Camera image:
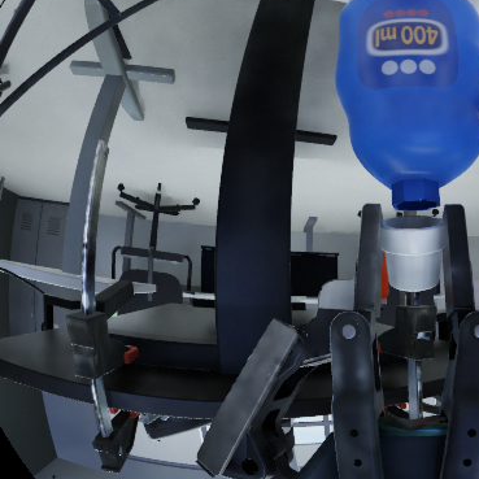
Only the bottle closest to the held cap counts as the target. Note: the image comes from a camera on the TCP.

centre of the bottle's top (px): (416, 205)
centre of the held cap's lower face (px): (412, 221)
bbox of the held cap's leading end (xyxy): [377, 215, 446, 229]
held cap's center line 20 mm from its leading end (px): (414, 273)
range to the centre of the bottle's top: 12.9 cm
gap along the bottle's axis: 7.8 mm
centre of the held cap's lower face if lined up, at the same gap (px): (417, 225)
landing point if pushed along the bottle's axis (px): (411, 200)
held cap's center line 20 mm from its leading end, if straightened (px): (415, 276)
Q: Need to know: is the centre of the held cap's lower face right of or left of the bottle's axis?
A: left
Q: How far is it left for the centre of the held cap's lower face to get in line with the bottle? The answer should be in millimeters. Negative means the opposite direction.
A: -1.9
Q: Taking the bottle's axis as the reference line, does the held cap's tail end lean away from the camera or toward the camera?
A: away
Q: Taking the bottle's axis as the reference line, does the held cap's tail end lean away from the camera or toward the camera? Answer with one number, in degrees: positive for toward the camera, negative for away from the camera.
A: -23
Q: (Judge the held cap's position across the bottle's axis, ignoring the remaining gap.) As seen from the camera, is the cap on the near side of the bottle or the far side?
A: near
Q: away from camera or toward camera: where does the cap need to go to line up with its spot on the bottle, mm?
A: away from camera, 8.3 mm
